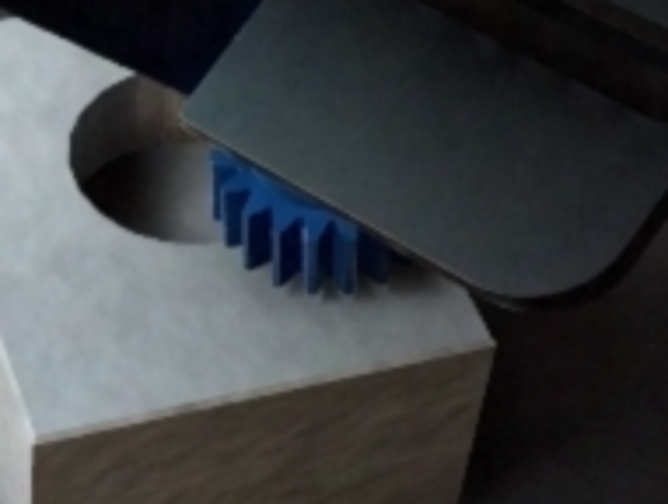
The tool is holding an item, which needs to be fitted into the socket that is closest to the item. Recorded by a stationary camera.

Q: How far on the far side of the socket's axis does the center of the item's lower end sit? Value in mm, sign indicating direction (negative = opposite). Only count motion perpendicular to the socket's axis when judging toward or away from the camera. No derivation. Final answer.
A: -8

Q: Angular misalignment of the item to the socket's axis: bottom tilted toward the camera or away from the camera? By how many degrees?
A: away, 9°

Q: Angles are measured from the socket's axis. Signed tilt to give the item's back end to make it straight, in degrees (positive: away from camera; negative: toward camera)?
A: +9°

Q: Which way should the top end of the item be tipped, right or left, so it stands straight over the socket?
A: It should be tipped right.

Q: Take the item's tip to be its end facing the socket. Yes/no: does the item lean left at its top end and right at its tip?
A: yes
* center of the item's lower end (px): (327, 199)
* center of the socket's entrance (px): (189, 152)
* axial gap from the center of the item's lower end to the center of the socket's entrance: 4 mm
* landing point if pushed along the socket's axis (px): (323, 222)
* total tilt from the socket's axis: 10°
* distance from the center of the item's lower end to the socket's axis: 16 mm
